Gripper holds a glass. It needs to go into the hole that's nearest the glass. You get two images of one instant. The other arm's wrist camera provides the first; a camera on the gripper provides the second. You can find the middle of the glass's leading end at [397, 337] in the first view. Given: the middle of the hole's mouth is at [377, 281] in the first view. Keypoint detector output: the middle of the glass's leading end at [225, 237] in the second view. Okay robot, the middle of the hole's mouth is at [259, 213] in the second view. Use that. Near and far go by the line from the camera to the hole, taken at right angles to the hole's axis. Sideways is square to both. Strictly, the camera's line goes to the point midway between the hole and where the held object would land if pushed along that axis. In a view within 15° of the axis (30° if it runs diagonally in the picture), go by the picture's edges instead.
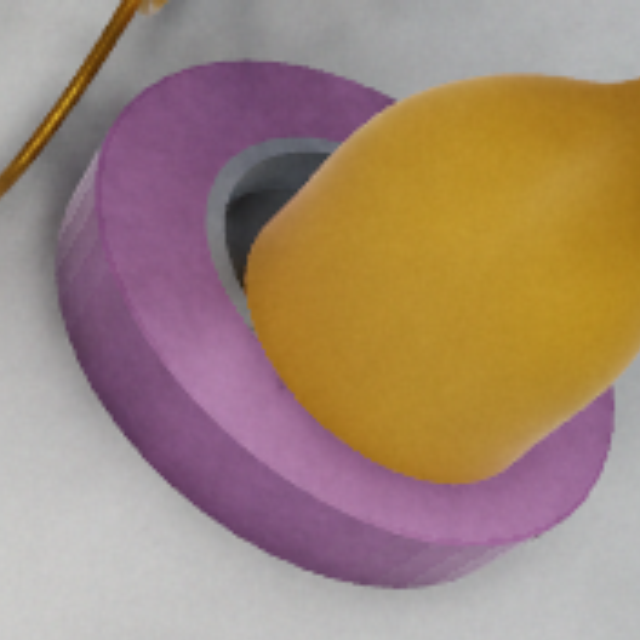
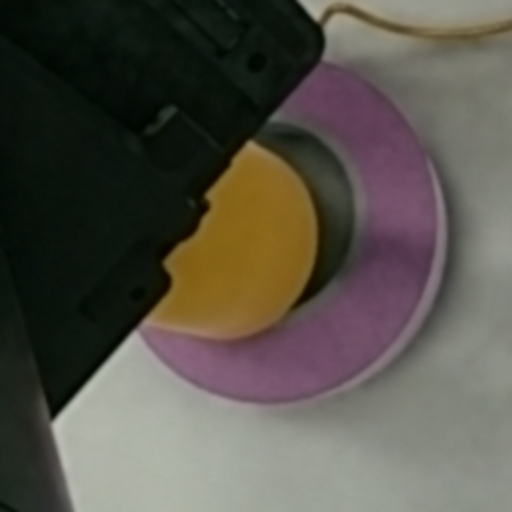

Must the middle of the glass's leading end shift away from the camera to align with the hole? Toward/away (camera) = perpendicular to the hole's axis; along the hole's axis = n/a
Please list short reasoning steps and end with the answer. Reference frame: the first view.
The first view: leading end at [397, 337], hole at [377, 281]
The second view: leading end at [225, 237], hole at [259, 213]
Let g be the gap along the axis, d the offset away from the first view's camera, and s the offset to the right in the first view
s ≈ 13.1 mm
In the first view it looks -7.5 mm out along the axis: 0.71 g + 0.7 d - 0.02 s = -7.5
In the second view it looks 8.6 mm out along the axis: 0.37 g - 0.9 d - 0.23 s = 8.6
Solving: g = 1.8 mm, d = -12.2 mm
Answer: yes

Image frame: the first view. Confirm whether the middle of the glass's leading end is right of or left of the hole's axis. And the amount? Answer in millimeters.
13.1 mm right
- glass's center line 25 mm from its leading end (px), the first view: [444, 292]
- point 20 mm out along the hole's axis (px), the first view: [413, 244]
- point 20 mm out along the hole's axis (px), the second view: [243, 204]
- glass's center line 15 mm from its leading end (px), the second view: [211, 231]
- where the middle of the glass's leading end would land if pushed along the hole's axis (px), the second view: [227, 237]
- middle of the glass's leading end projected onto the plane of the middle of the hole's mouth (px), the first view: [393, 340]

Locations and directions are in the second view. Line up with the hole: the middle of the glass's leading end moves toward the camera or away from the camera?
toward

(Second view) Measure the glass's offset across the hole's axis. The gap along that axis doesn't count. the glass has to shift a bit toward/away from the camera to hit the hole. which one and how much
toward, 9.6 mm
